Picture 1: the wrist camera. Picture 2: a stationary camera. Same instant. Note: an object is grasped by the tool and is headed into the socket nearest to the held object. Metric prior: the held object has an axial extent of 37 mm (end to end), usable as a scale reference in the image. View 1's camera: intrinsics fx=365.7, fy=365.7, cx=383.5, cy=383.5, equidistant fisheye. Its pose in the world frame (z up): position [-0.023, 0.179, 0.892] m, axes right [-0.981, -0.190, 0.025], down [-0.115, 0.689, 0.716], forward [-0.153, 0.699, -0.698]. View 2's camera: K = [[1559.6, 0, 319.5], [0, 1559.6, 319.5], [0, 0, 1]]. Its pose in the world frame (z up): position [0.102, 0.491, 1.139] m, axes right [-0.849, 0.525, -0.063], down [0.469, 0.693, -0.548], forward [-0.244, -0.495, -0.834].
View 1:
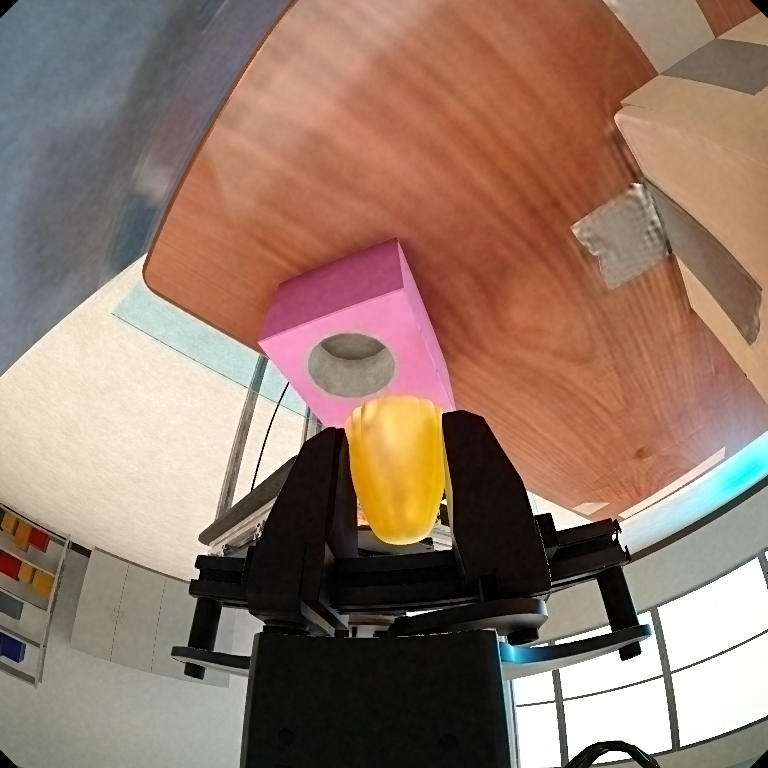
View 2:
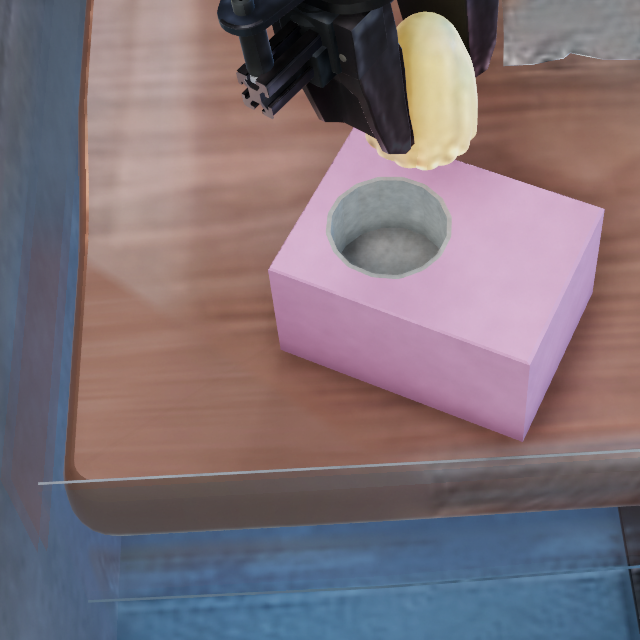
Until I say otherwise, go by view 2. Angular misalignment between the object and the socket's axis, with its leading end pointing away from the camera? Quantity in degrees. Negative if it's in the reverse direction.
3
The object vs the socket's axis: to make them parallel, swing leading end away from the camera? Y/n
no
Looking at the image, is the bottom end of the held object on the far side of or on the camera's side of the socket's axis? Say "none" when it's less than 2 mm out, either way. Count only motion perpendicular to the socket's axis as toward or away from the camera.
far side
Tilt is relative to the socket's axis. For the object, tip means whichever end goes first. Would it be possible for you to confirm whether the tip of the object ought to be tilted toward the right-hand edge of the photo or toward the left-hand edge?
It ought to be tilted toward the right-hand edge.
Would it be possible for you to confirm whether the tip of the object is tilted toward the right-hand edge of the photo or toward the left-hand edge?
It is tilted toward the left-hand edge.
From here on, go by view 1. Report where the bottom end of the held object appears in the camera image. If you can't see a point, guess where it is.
(394, 423)
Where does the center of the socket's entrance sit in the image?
(350, 368)
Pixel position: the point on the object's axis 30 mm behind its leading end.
(401, 517)
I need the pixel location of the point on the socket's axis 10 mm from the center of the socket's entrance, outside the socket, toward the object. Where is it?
(349, 387)
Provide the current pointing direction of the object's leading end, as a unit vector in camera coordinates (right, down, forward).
[-0.04, -0.77, 0.63]
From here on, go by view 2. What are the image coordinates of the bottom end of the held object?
(418, 123)
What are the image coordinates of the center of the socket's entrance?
(388, 226)
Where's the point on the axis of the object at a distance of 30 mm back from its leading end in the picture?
(426, 48)
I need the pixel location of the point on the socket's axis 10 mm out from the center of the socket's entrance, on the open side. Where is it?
(387, 204)
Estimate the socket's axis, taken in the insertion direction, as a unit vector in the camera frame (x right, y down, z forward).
[0.06, 0.55, 0.83]
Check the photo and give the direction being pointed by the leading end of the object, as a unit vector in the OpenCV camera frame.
[-0.01, 0.50, 0.86]
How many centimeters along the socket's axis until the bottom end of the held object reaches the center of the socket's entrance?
2.85 cm
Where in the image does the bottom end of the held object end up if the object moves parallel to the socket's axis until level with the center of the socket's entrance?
(419, 190)
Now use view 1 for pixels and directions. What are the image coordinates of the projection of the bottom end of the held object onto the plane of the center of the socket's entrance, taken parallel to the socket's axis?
(391, 361)
